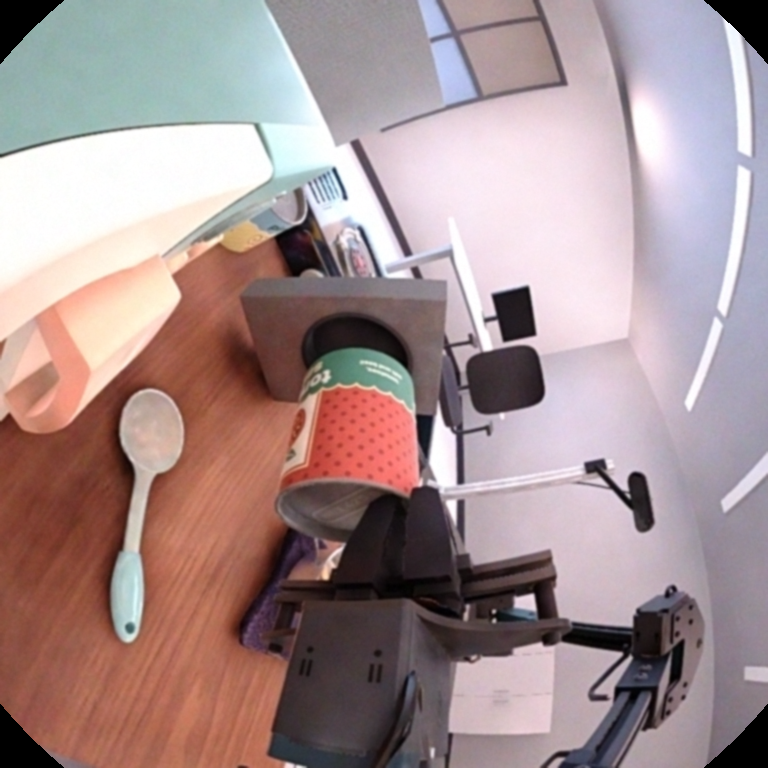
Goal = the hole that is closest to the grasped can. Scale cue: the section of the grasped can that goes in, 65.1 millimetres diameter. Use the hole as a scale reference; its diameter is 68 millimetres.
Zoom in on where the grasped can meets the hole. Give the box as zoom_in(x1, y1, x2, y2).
zoom_in(240, 240, 580, 580)
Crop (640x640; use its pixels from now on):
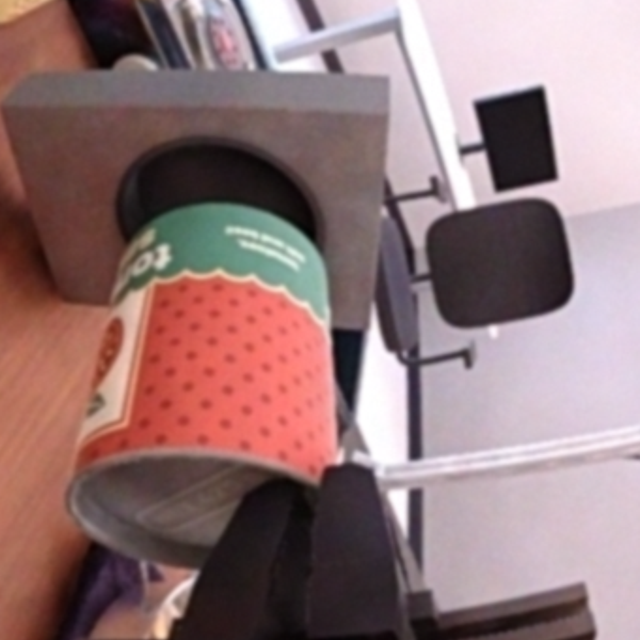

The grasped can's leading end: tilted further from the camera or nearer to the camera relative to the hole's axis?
Further

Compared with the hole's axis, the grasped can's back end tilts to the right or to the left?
Right

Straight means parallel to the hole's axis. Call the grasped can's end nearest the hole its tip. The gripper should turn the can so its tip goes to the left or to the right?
So the tip goes to the right.

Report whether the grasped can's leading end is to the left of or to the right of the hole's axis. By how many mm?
7.1 mm right
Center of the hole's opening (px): (217, 227)
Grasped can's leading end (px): (222, 284)
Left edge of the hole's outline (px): (124, 199)
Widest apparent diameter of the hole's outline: 197 px
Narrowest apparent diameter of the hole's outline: 148 px
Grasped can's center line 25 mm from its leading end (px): (217, 345)
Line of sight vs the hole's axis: 41.6 degrees
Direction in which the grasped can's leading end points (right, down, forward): [0.01, -0.68, 0.73]
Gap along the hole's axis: 26.1 mm
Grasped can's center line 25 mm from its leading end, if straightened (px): (205, 344)
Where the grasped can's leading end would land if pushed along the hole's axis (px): (238, 231)
